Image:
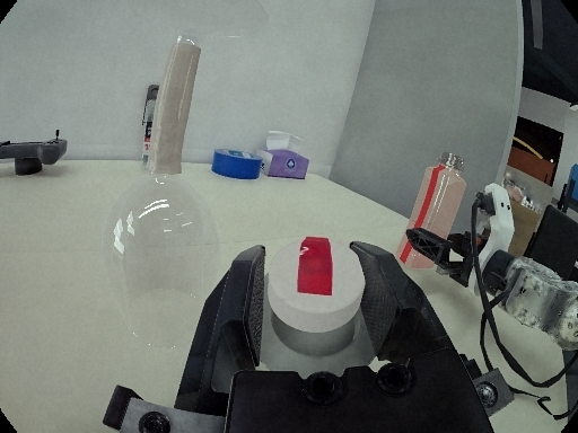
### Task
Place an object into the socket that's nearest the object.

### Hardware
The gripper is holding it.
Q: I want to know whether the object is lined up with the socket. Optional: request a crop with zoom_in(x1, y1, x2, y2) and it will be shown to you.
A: zoom_in(210, 210, 390, 390)
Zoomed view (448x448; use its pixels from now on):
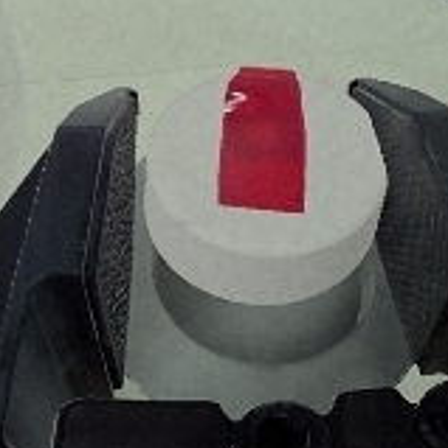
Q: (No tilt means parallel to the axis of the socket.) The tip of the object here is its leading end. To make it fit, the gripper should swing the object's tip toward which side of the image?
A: Left
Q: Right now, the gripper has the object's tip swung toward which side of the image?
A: Right
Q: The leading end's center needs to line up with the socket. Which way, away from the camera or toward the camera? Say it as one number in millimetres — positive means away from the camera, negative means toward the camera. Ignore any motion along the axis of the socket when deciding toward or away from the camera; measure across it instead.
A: -5.2
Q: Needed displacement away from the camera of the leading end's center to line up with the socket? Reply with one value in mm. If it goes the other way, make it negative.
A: -5.2
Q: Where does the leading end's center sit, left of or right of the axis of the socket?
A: left
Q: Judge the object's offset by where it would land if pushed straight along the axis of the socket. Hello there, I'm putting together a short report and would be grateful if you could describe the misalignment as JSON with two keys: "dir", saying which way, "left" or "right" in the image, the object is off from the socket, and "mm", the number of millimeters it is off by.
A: {"dir": "left", "mm": 3.3}
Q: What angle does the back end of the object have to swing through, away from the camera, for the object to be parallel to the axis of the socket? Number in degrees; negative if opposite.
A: -1
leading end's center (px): (263, 201)
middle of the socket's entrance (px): (266, 259)
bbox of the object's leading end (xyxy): [145, 117, 376, 305]
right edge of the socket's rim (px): (376, 283)
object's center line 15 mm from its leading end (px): (270, 145)
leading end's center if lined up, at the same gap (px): (275, 229)
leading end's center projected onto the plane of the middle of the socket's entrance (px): (255, 232)
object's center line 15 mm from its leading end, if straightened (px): (275, 147)
